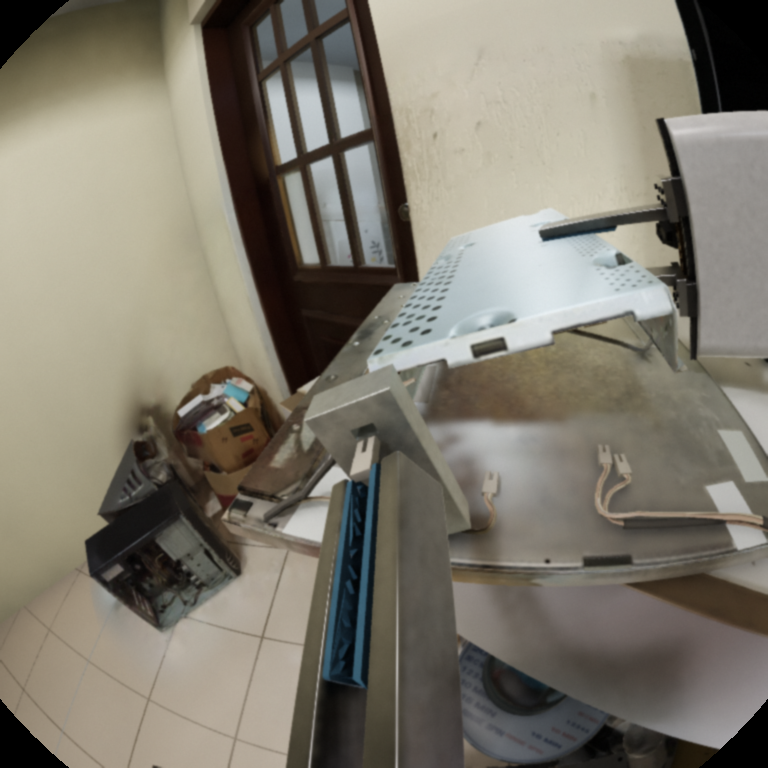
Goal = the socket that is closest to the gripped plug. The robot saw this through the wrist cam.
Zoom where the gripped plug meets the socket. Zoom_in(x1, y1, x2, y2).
zoom_in(330, 390, 430, 490)
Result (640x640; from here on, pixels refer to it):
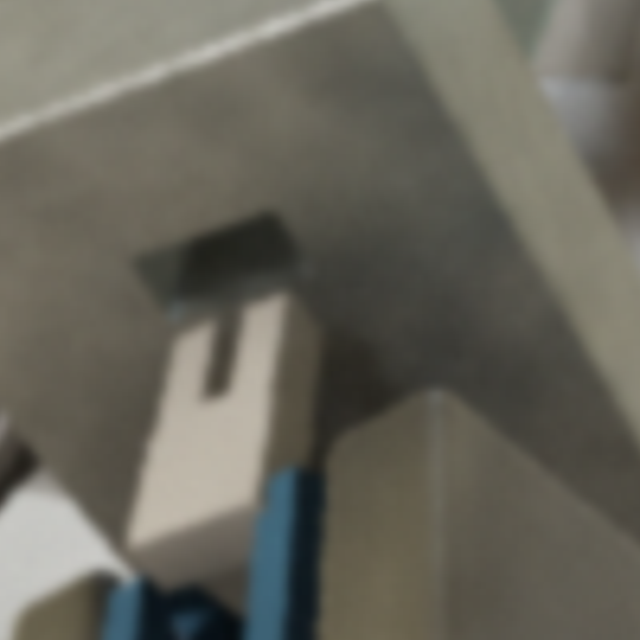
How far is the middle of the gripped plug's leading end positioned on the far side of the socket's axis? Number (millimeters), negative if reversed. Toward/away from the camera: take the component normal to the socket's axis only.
+2
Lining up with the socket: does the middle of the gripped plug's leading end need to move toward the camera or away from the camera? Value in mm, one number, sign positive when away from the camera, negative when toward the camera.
-2
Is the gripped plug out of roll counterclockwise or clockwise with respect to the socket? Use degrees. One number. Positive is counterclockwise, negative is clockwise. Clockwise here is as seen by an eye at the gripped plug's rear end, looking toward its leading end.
+6
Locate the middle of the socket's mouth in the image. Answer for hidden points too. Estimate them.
(222, 267)
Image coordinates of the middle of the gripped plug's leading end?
(249, 335)
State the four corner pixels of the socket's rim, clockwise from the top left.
(127, 260), (274, 209), (317, 275), (172, 323)
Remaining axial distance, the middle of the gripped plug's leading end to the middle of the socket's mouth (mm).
2 mm
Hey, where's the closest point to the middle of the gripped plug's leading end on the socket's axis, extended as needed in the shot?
(216, 298)
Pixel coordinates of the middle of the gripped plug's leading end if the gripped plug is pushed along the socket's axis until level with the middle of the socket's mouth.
(254, 304)
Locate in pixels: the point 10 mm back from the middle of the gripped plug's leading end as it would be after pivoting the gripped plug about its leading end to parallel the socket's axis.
(223, 496)
